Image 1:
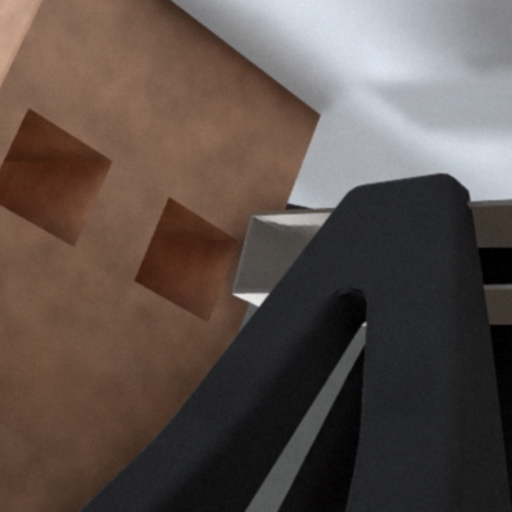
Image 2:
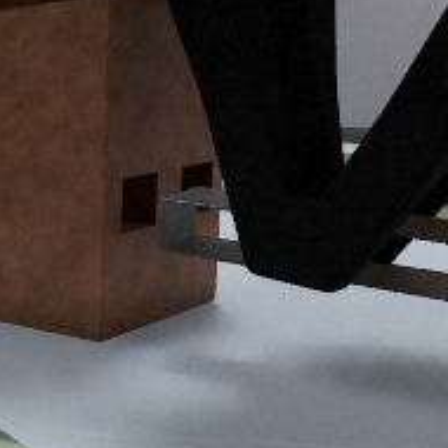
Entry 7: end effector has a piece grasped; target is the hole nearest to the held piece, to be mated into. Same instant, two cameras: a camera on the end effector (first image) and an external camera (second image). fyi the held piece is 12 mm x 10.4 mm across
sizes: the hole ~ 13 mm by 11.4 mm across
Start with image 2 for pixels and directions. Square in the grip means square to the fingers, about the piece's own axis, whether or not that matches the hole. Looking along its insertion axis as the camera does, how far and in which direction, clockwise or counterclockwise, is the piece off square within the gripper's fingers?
It's 7° counterclockwise off square in the fingers.
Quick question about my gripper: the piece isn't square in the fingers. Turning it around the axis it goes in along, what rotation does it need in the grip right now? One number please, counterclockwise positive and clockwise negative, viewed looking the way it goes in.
-7°
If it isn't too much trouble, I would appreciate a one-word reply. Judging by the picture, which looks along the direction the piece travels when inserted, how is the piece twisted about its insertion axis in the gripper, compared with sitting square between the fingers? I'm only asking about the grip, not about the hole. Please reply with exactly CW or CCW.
CCW
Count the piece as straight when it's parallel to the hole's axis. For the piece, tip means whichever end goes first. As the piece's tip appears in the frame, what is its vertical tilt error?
Tip tilted up
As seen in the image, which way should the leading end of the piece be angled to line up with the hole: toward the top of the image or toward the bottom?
bottom
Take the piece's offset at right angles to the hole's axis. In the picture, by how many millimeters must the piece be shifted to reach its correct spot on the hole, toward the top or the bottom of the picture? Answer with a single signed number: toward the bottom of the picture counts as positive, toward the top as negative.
-2.6 mm
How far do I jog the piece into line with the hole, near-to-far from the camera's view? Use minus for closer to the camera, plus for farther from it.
+4.6 mm
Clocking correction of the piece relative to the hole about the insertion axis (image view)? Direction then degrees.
CW 5 deg
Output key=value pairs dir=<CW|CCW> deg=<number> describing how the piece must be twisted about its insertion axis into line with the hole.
dir=CW deg=5
